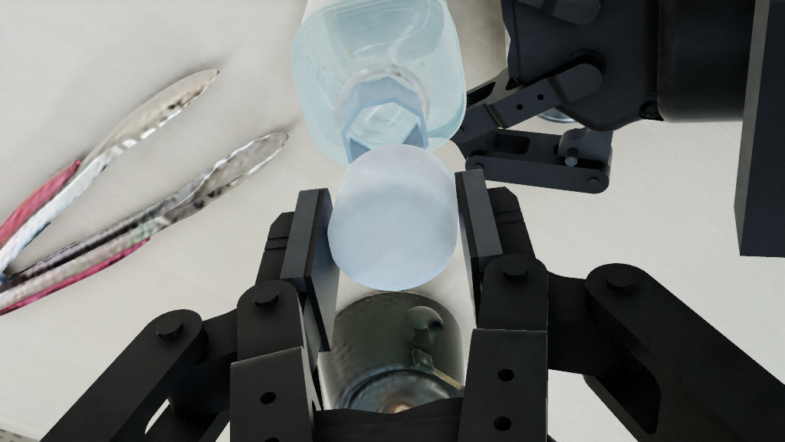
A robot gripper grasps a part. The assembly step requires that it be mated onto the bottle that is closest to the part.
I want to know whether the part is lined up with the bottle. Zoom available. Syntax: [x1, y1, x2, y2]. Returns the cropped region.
[360, 60, 580, 280]
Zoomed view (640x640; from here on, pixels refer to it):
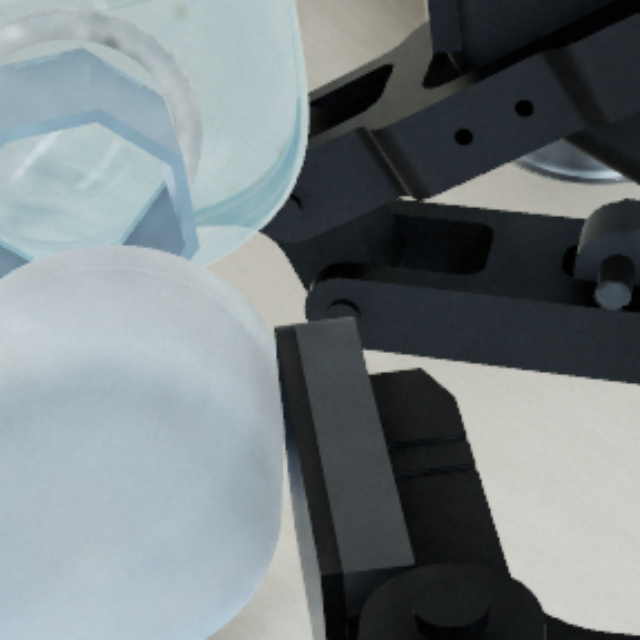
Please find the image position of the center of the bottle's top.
(74, 229)
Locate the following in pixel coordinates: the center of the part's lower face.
(110, 402)
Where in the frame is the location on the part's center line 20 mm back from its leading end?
(112, 525)
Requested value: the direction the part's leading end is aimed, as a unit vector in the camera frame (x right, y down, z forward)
[0.00, -0.54, 0.84]
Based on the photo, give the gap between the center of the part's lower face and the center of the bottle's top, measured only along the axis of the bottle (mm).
35 mm
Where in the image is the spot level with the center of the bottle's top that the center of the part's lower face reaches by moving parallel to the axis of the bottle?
(72, 231)
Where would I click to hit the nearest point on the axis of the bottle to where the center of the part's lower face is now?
(112, 400)
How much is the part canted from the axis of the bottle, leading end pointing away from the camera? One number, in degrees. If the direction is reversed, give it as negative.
+2
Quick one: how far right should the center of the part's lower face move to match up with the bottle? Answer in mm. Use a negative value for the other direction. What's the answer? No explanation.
0
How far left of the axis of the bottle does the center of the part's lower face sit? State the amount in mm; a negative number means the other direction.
0
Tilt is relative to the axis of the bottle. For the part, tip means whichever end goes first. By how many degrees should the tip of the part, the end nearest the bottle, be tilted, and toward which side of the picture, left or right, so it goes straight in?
6° to the left
